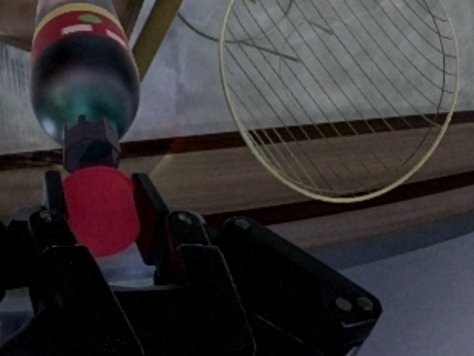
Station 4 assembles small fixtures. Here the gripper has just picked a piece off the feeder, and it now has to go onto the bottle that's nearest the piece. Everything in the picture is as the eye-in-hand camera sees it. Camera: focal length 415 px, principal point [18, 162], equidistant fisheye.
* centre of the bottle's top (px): [91, 160]
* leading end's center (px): [95, 196]
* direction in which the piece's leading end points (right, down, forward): [0.03, -0.63, 0.77]
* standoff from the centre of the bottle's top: 17.1 mm
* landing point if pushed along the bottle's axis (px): [92, 169]
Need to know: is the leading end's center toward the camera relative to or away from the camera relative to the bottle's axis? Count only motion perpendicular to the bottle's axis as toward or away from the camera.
away
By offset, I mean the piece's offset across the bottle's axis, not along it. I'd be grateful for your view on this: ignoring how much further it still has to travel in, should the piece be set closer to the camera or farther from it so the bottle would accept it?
closer
